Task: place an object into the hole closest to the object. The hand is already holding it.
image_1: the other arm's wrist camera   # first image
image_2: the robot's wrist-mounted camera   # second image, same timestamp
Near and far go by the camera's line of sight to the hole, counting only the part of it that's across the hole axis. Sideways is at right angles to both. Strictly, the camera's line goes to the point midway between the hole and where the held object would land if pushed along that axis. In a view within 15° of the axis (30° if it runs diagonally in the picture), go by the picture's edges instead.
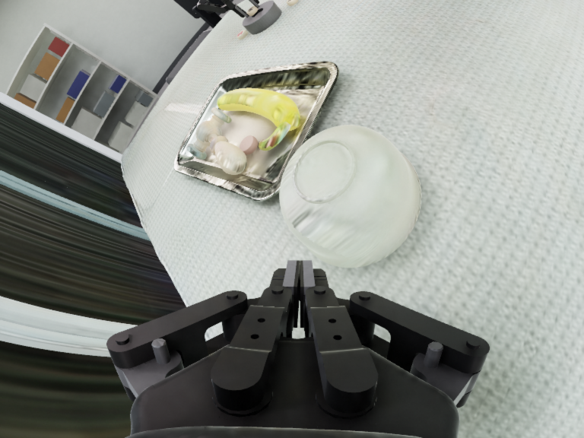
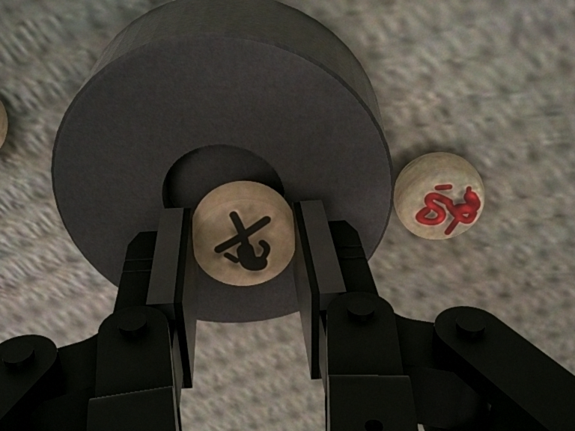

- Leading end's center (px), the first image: [254, 12]
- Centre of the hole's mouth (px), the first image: [257, 12]
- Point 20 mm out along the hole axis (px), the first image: [251, 6]
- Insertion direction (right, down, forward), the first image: [0.55, 0.32, 0.77]
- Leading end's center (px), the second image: [243, 221]
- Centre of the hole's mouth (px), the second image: [223, 198]
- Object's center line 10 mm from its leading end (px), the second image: [244, 244]
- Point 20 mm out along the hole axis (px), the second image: [216, 248]
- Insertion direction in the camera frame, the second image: [0.00, -0.56, 0.83]
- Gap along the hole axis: 4 mm
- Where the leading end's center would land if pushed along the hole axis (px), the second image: [244, 212]
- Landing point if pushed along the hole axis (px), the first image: [255, 13]

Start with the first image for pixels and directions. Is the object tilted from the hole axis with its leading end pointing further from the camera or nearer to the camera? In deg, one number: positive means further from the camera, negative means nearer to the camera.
2

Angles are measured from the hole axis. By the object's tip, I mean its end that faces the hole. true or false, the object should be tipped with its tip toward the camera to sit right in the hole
true

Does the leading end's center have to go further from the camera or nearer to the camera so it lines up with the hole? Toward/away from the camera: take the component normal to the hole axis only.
Nearer

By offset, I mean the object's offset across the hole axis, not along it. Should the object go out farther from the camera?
No

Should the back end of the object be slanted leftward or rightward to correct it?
It should be slanted rightward.

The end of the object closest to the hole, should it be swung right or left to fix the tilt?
It should be swung left.

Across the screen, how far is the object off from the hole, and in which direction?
5 mm to the left

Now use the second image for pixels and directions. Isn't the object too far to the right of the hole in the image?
Yes

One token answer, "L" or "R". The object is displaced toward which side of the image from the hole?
R
